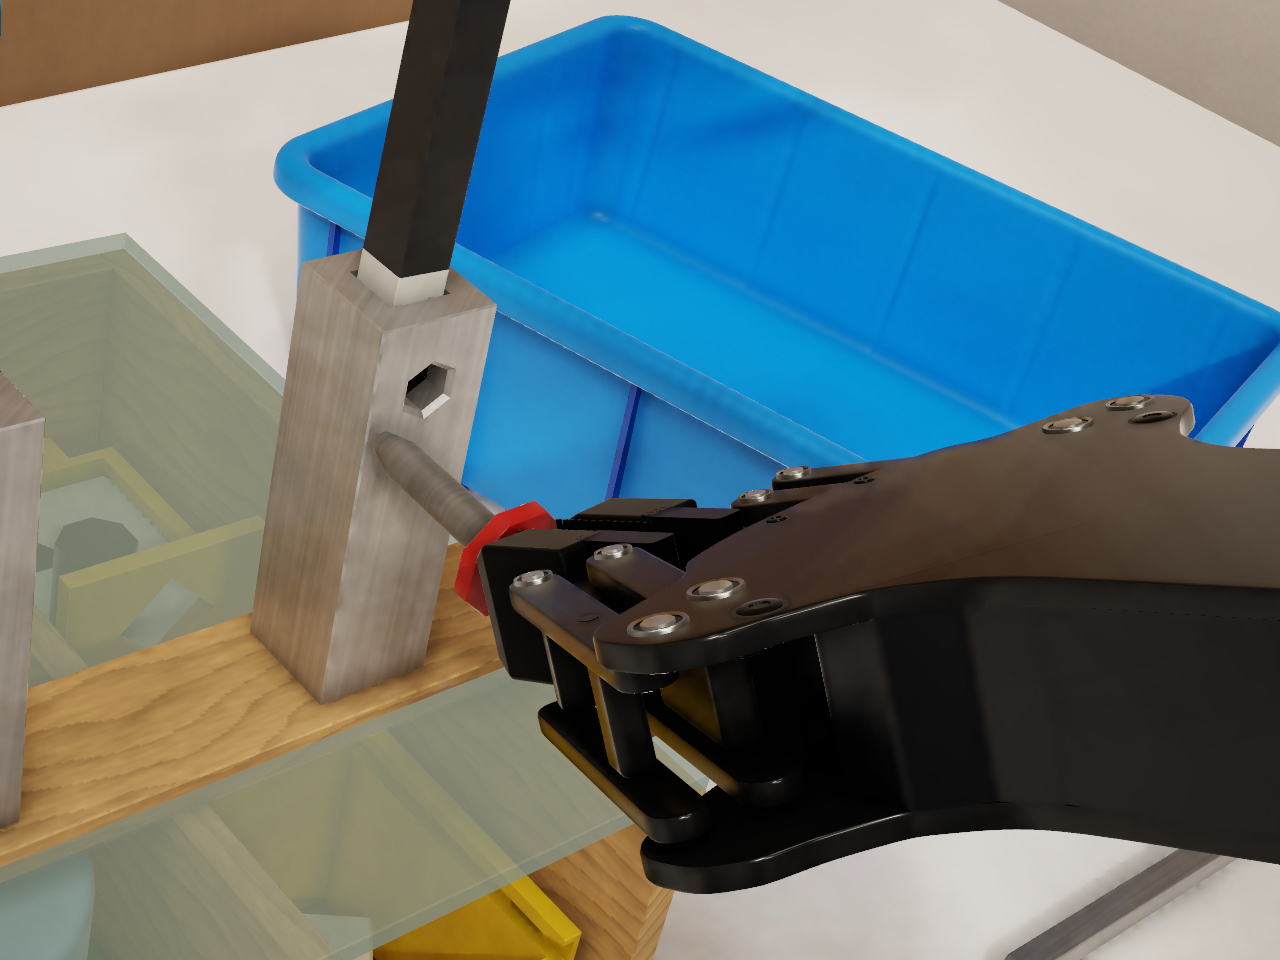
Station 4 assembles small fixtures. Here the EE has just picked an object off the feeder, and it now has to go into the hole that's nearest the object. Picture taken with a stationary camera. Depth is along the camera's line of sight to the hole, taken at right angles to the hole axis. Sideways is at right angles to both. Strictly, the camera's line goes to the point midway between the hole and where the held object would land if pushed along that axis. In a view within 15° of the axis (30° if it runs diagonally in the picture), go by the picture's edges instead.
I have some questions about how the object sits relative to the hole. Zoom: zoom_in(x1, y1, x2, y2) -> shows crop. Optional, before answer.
zoom_in(230, 340, 490, 600)
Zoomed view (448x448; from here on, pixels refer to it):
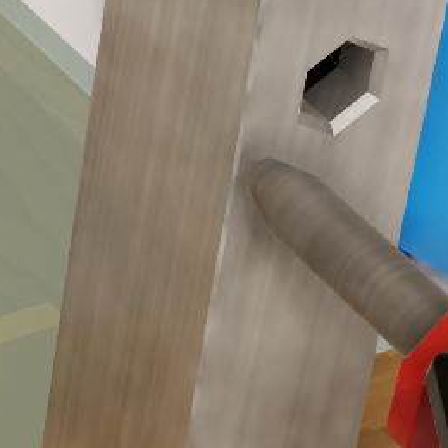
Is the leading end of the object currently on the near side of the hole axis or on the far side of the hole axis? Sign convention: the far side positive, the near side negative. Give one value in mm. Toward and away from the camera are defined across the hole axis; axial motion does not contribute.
-2.2
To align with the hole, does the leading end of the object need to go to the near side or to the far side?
far side
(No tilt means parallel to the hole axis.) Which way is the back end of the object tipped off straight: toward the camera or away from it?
The back end is tipped away from the camera.
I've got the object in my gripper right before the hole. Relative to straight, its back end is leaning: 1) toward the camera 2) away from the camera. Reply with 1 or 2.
2
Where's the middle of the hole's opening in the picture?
(342, 85)
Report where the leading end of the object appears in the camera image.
(260, 172)
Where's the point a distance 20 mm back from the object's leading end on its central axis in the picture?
(413, 314)
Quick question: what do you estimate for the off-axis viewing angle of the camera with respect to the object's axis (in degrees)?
54.4 degrees
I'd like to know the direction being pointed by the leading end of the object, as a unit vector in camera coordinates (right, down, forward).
[-0.66, -0.56, 0.49]
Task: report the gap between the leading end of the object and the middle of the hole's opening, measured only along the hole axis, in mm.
1.4 mm
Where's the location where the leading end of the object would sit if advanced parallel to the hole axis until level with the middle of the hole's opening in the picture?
(250, 163)
